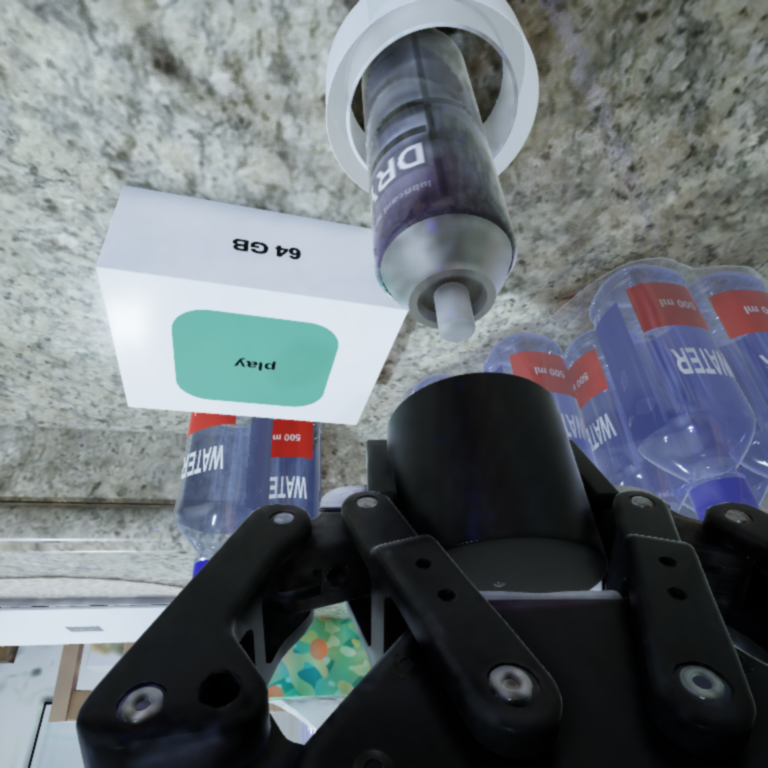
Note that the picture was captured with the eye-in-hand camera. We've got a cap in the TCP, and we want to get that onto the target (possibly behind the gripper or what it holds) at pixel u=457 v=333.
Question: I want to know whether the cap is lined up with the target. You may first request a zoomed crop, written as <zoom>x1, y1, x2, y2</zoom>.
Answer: <zoom>220, 230, 610, 620</zoom>
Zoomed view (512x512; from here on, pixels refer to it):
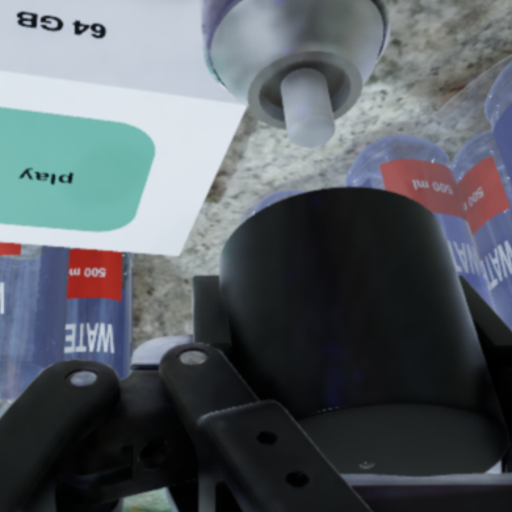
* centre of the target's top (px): (312, 135)
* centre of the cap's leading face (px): (330, 262)
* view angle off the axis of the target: 52.0°
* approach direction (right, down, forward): [-0.06, -0.83, 0.55]
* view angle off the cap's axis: 54.7°
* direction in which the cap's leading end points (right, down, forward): [-0.04, -0.75, 0.66]
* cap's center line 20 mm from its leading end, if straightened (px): (344, 344)
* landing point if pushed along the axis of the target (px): (310, 147)
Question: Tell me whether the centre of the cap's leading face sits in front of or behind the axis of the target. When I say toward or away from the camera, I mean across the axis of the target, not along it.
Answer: behind
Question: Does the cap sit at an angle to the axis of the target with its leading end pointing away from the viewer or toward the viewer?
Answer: away
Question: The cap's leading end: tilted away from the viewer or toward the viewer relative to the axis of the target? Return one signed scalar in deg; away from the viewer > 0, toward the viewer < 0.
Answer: 7.7
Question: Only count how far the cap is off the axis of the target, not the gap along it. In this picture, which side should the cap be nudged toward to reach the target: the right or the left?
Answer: It should be nudged toward the right.
